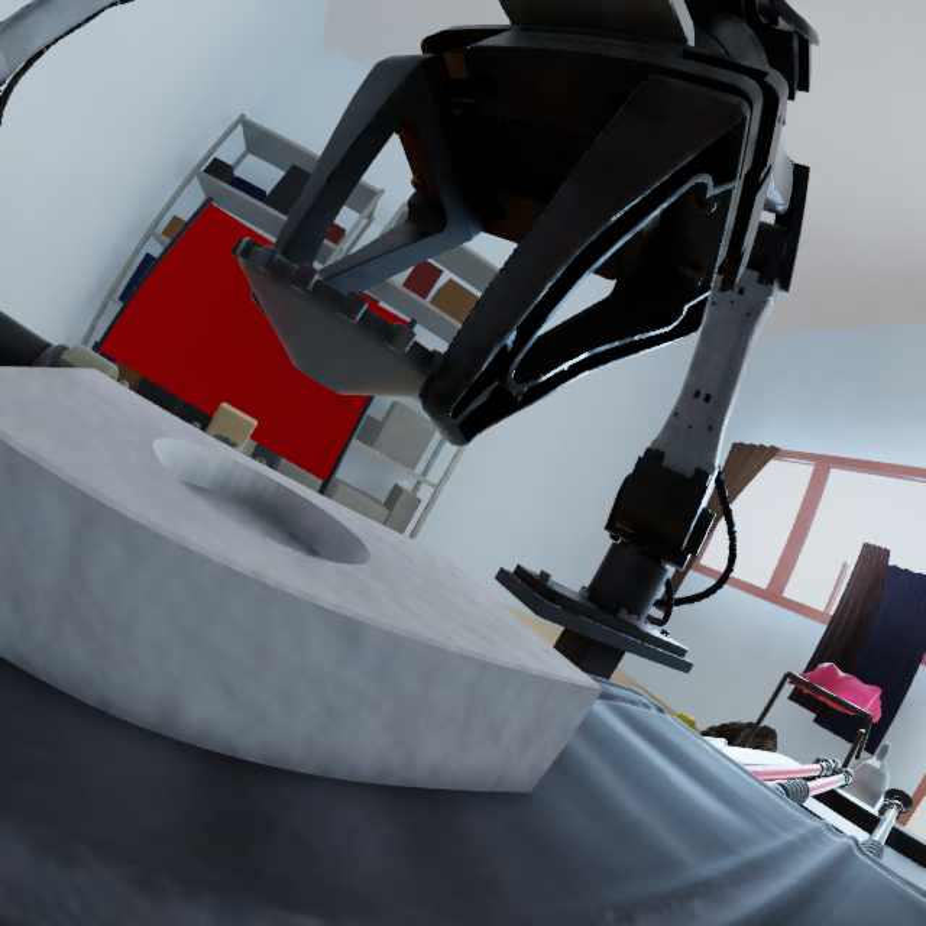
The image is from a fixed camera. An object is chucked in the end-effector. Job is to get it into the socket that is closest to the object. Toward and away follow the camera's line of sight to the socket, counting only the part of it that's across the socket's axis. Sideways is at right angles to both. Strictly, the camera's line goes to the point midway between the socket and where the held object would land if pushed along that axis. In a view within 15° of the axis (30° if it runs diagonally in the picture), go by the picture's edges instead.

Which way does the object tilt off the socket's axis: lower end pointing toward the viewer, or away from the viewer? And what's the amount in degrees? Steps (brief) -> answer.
If it were straight, the object would be seen about 94° from end-on
It's seen about 85° from end-on
Its top leans 94 - 85 = 9° toward the viewer, so its lower end points away from the viewer
Answer: 9° away
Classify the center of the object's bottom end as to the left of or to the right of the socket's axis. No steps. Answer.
Left
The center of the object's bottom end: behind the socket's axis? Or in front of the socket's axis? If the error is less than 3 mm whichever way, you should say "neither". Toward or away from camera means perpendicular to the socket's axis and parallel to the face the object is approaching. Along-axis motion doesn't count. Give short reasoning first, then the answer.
Lower end at (318, 379), socket at (263, 497)
Gap along the axis ≈ 24.7 mm
Pushed straight in, it lands at (257, 492)
Its miss has a component of 1.2 px away from the viewer
Scale that way ≈ 1.09 px/mm
Offset = 1.2 / 1.09 = 1.1 mm
Answer: neither
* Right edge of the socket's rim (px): (369, 551)
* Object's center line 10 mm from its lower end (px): (346, 334)
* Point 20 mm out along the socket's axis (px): (313, 405)
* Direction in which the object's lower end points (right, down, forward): [-0.54, 0.84, 0.08]
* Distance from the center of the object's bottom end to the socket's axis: 2.0 mm
